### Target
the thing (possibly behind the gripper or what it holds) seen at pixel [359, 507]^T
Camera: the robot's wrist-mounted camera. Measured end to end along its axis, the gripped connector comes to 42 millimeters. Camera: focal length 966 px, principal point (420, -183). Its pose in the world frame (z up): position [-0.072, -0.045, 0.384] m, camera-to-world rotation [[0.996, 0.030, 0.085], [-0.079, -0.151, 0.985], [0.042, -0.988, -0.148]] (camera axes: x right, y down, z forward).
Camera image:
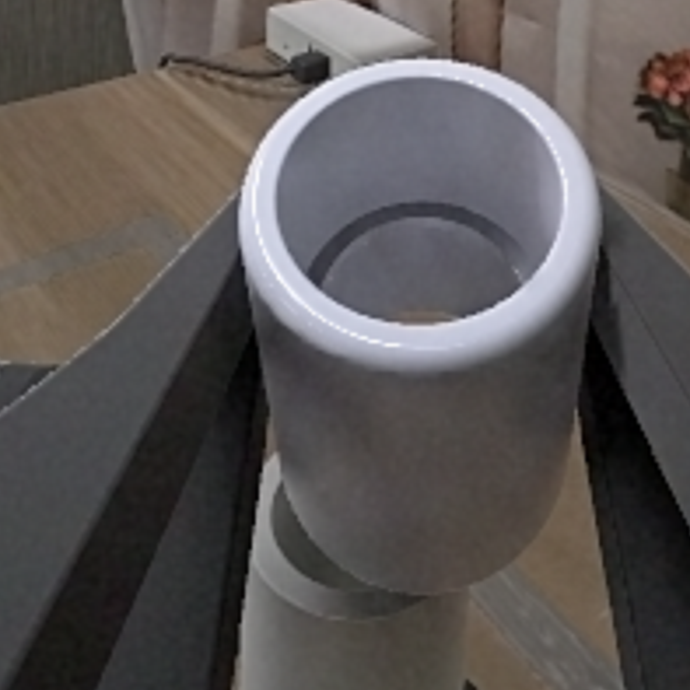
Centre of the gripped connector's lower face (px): (423, 423)
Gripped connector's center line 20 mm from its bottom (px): (421, 323)
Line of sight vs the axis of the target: 46°
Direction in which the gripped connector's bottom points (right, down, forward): [0.01, 0.85, 0.53]
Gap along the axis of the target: 9 mm
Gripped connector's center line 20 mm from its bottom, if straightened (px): (431, 263)
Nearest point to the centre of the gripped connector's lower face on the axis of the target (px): (362, 440)
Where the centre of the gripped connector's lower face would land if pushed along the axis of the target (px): (420, 488)

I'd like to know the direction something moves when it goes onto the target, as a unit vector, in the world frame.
[0.00, 0.00, -1.00]

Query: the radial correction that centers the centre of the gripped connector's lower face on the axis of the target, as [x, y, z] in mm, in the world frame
[-7.1, -2.4, 0.0]

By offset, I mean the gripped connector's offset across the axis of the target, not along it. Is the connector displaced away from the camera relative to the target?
Yes

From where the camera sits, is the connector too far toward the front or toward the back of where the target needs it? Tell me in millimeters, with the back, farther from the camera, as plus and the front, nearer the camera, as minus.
+3 mm

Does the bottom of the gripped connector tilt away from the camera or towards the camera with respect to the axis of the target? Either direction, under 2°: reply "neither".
Away

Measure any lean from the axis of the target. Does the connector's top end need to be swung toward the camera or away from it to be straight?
The top end needs to be swung away from the camera.

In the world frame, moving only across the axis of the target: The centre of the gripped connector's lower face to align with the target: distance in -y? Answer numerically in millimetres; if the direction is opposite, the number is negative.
+2

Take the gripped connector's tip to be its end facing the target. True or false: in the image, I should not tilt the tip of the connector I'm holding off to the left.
False

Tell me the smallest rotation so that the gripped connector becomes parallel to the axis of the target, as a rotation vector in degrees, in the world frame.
[-23, 5, 0]
